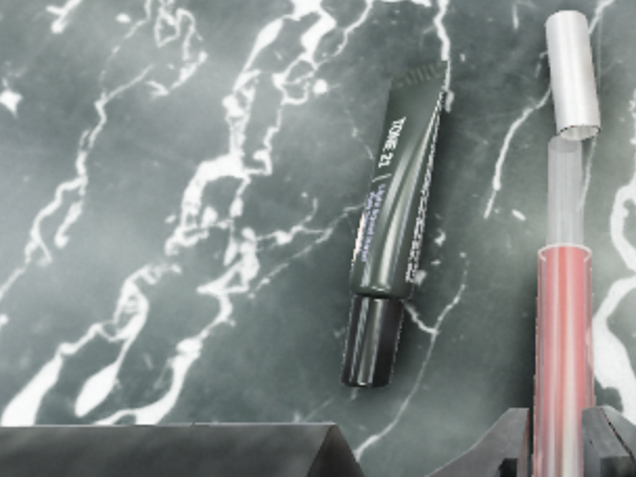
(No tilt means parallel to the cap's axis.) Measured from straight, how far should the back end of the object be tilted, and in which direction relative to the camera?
14°, away from the camera
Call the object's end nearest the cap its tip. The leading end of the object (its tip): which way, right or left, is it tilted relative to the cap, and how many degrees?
Right, 5°
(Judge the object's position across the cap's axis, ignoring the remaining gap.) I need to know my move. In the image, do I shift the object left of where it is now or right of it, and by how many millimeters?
Right of it, 5 mm
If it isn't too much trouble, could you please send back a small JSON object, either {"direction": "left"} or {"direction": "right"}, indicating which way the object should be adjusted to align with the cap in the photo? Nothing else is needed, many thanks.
{"direction": "right"}
